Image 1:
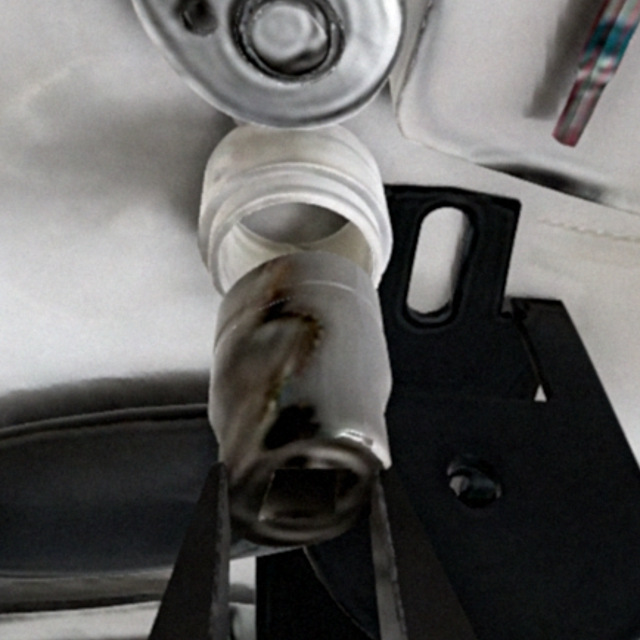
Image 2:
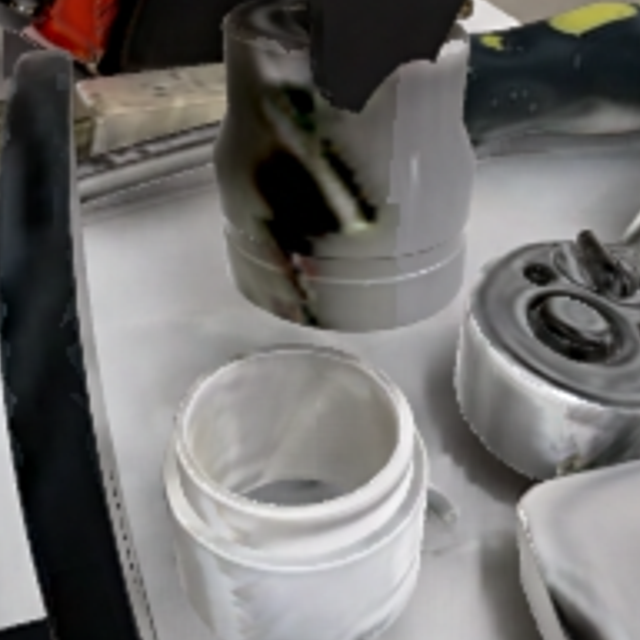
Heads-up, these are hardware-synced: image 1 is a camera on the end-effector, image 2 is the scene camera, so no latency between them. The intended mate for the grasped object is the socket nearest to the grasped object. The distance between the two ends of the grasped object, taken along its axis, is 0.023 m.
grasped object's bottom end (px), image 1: [294, 312]
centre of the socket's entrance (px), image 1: [295, 266]
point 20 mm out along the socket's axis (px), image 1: [302, 373]
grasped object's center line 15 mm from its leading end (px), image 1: [300, 418]
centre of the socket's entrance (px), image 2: [292, 420]
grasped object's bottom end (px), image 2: [344, 271]
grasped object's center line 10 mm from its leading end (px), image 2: [350, 167]
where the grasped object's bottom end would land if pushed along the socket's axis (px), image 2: [333, 403]
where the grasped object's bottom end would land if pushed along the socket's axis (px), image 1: [290, 238]
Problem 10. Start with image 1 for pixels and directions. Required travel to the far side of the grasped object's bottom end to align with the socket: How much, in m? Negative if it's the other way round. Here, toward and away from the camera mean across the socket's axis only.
0.005
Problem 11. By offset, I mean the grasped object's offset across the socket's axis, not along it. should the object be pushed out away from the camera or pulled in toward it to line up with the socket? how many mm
pushed out away from the camera, 5 mm
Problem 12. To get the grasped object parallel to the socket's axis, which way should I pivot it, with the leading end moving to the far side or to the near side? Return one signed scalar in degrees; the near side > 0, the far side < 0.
-4
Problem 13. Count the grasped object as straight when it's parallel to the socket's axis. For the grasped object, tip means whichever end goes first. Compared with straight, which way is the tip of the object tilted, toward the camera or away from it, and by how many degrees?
Toward the camera, 4°
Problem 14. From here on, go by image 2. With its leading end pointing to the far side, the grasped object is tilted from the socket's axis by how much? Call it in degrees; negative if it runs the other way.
2
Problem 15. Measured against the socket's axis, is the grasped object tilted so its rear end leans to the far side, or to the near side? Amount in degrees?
2° to the near side
